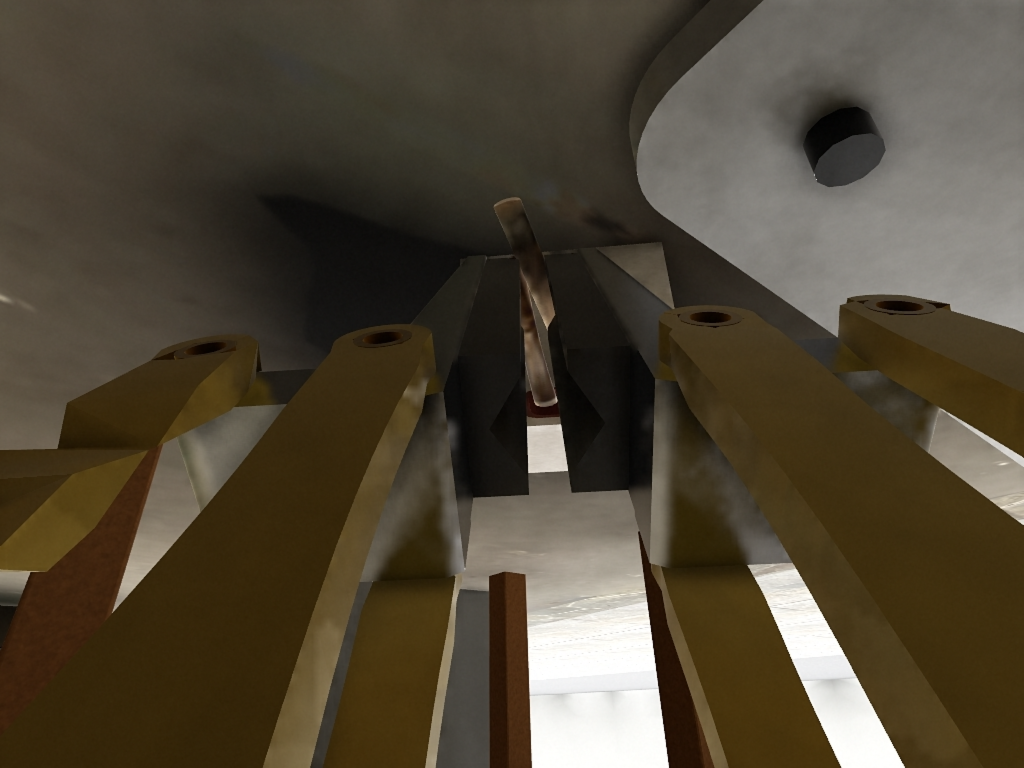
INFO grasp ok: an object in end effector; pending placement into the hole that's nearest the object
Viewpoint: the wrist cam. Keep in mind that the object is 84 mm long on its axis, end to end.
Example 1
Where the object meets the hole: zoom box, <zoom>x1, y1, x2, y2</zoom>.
<zoom>440, 220, 640, 420</zoom>
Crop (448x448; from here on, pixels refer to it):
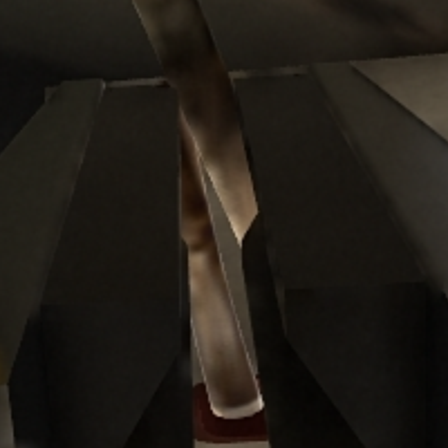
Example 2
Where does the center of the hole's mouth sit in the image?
x=290, y=403
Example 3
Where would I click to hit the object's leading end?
x=288, y=403
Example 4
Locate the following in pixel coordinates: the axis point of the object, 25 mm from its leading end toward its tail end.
x=255, y=312
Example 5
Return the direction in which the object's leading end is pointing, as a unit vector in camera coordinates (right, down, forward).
[0.25, 0.49, 0.83]
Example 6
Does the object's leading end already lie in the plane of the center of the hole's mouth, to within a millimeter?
Yes
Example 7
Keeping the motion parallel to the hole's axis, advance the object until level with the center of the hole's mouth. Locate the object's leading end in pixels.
x=288, y=404
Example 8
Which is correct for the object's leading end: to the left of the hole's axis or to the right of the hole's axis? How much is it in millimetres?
0.3 mm left
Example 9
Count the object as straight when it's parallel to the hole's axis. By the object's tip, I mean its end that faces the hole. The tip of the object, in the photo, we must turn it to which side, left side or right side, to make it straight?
left
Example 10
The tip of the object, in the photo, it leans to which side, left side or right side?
right
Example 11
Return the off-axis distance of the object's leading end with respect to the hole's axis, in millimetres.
0.3
